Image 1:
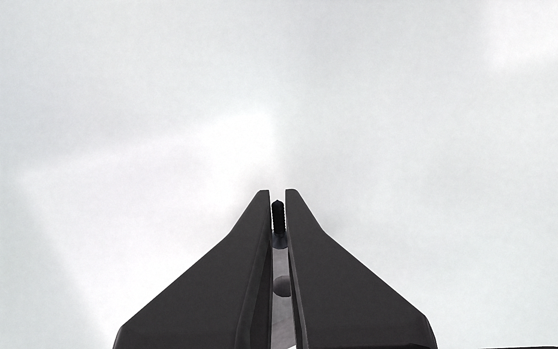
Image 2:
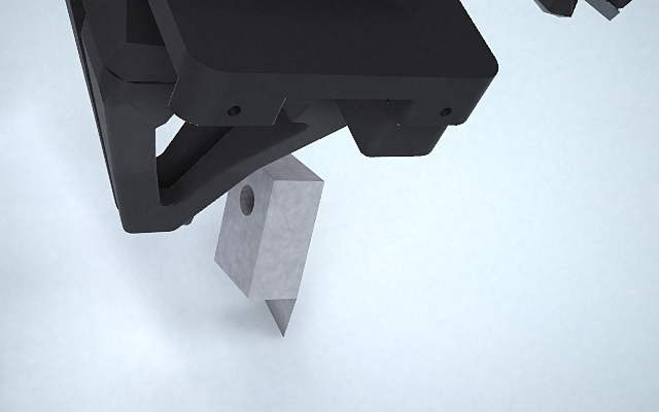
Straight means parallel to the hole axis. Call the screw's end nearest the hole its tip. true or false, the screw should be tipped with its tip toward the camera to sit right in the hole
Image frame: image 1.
true
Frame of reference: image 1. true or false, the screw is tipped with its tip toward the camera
false
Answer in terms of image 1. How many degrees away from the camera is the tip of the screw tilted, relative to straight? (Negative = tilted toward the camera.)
8.7°
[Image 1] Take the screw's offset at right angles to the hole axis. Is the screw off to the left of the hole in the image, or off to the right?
It's off to the left.
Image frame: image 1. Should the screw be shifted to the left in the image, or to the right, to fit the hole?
It should be shifted to the right.
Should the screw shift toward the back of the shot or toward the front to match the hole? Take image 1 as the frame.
Toward the front
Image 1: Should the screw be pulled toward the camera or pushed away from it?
pulled
